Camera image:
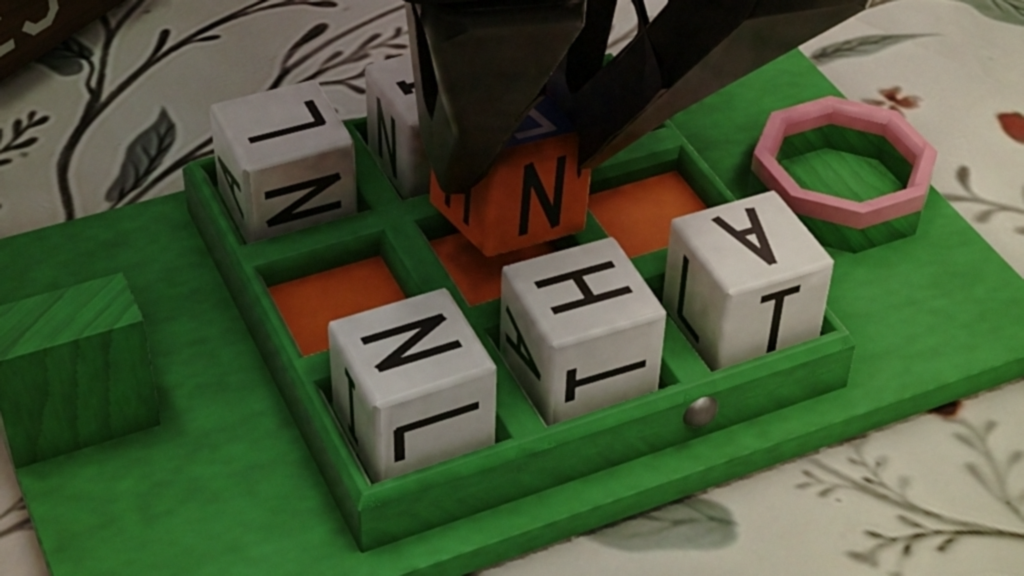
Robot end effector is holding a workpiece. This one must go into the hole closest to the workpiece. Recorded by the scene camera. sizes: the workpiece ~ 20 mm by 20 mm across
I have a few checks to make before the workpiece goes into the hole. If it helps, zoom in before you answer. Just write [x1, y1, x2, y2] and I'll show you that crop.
[300, 90, 610, 400]
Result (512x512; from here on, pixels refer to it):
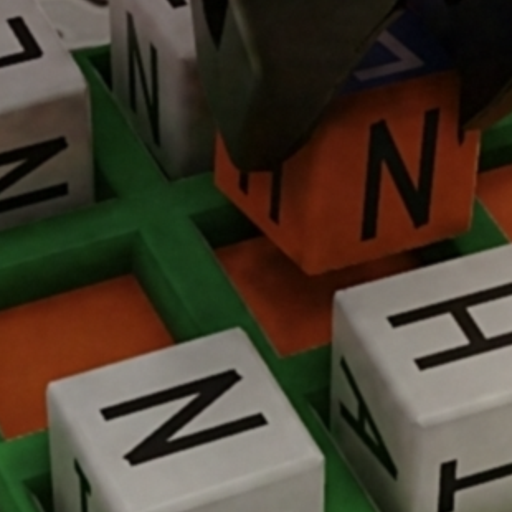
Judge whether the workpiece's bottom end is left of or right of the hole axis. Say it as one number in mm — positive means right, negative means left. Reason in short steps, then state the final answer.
Bottom at [341, 212], hole at [336, 253]
Gap along the axis ≈ 5.9 mm
Pushed straight in, it lands at [339, 255]
Its miss has a component of 3.7 px right
Scale that way ≈ 9.59 px/mm
Offset = 3.7 / 9.59 = 0.4 mm
Final answer: 0.4
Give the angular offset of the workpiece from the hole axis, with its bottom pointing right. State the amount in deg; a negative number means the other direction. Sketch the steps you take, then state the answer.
Bottom at [341, 212]
10 mm back along its center line: [347, 128]
If it were straight, that would be at [343, 137]
The difference has a component of 4.5 px right
At about 9.92 px/mm, that's 4.5 / 9.92 = 0.5 mm
Its tail end leans asin(0.5 / 10) = 3° that way, so its bottom points left
Final answer: -3
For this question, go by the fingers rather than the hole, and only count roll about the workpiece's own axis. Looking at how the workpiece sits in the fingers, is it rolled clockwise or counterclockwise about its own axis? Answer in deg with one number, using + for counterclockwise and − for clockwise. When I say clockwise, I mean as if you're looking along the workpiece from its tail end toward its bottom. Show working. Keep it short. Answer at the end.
Across its bottom, its midline runs from [256, 234] to [422, 190]
Square in the fingers, that would run from [248, 223] to [432, 201]
So it's rolled about 13° counterclockwise
Final answer: 13
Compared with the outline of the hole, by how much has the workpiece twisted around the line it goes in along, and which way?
Anticlockwise, 6°.
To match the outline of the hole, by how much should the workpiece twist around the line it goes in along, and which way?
Clockwise, 6°.
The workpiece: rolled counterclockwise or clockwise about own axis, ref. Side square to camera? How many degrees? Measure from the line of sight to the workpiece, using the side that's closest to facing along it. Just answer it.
Counterclockwise, 34°
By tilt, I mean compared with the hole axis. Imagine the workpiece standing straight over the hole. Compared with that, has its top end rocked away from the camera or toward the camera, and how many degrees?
Away from the camera, 9 degrees.
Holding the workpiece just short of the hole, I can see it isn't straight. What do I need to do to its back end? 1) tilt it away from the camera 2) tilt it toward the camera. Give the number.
2
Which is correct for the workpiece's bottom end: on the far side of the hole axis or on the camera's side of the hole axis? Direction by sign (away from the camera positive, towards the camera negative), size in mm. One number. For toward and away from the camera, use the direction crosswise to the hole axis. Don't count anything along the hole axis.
-0.2
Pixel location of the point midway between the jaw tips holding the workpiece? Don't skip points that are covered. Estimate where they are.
[336, 102]
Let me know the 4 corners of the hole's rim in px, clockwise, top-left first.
[188, 215], [389, 158], [487, 292], [278, 355]
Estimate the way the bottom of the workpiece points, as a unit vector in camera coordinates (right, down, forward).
[-0.07, 0.83, 0.56]
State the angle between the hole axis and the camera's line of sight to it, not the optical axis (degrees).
48°
